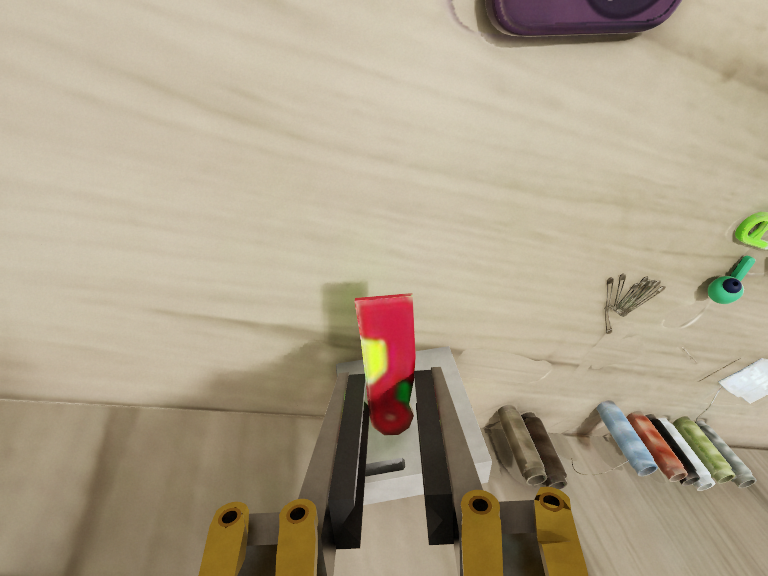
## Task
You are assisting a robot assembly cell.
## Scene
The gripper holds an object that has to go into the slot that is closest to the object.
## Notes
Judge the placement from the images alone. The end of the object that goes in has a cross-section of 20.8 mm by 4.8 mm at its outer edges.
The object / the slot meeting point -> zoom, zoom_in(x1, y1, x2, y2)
zoom_in(230, 280, 500, 550)
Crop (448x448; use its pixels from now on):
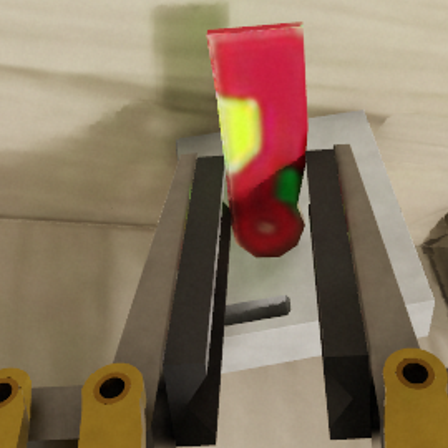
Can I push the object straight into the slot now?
No. Swing the object's back end 14.8° nearer to the camera, pivoting on its leading end. Move the object 6.4 mm to the left and 3.0 mm nearer to the camera. Then slide it straight in.
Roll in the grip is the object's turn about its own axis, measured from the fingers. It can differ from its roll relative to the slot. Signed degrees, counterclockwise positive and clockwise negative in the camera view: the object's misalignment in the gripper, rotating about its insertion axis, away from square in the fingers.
6.3°
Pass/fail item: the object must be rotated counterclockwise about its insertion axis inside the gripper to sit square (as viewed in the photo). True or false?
False
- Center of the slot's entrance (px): (254, 310)
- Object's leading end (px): (270, 254)
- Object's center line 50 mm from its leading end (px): (259, 103)
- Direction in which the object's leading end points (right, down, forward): [0.07, 0.91, 0.41]
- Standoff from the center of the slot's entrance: 24.2 mm
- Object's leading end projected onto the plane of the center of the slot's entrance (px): (274, 298)
